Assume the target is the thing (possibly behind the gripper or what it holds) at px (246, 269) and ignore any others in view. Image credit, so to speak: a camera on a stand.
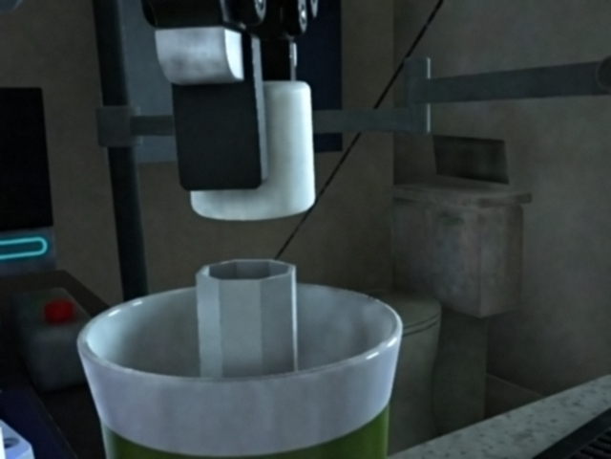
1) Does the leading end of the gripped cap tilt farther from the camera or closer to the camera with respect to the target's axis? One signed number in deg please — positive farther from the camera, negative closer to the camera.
4.0

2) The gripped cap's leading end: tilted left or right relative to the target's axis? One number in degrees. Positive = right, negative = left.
1.0

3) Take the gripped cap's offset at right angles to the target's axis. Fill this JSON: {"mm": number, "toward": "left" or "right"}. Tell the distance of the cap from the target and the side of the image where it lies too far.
{"mm": 2.8, "toward": "right"}

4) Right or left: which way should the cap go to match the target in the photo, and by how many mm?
Left, 2.8 mm

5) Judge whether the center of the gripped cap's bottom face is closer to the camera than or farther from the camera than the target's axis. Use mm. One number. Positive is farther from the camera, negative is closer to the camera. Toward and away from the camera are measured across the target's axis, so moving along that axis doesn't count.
-0.9

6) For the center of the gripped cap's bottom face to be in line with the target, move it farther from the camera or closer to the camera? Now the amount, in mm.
0.9 mm farther
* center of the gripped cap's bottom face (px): x=253, y=208
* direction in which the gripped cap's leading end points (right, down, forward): [0.03, 0.97, 0.24]

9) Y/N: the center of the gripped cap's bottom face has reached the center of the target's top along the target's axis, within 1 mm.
no
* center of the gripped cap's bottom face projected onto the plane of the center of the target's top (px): x=255, y=270
